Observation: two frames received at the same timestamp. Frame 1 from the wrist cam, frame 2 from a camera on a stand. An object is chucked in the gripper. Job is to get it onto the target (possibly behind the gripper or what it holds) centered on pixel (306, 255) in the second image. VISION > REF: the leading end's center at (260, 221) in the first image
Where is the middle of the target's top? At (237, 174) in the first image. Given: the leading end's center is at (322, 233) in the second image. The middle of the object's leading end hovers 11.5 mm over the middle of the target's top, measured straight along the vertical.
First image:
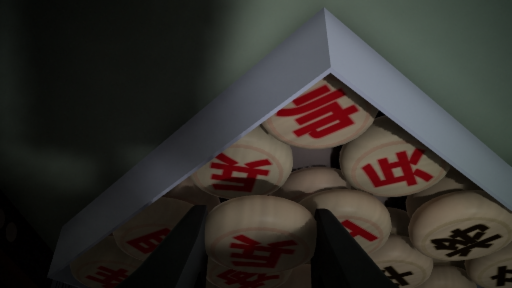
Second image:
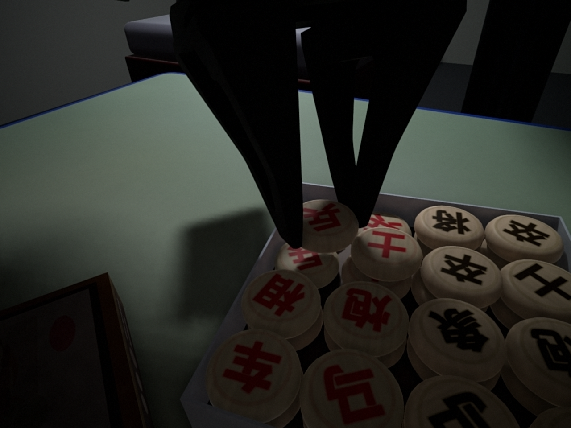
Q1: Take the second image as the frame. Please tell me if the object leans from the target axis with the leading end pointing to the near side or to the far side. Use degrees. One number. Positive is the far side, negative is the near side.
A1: 1.2
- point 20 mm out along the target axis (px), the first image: (234, 248)
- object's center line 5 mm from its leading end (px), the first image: (260, 240)
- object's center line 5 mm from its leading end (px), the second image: (322, 223)
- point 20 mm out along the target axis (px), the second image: (306, 215)
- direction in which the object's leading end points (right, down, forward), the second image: [0.04, 0.79, 0.61]
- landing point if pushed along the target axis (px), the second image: (321, 255)
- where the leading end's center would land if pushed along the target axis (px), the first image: (261, 180)
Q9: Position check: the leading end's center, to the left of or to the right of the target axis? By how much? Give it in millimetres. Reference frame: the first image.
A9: 5.7 mm right
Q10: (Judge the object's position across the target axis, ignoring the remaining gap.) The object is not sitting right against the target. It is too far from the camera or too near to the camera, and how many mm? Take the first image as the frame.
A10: Too far from the camera, by 2.4 mm.
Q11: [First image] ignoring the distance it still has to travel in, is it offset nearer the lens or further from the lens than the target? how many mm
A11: further from the lens, 2.4 mm
